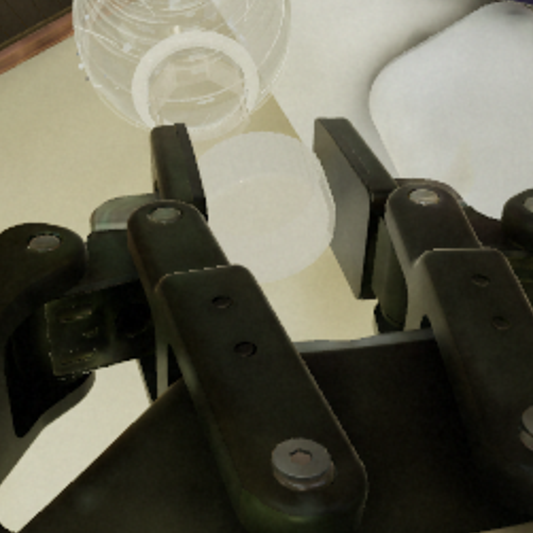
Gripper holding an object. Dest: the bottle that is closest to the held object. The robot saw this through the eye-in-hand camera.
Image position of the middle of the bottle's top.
(201, 117)

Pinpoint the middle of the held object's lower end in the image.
(254, 189)

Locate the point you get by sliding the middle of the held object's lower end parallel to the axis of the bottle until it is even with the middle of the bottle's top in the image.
(232, 102)

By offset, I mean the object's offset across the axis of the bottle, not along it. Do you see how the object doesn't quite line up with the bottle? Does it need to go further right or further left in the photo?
It needs to go further left.

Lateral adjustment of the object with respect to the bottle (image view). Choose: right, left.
Left

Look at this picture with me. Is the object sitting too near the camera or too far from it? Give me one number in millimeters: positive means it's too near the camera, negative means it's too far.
+2.3 mm

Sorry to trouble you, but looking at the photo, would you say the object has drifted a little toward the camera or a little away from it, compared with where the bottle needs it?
toward

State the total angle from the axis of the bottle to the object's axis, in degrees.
0°
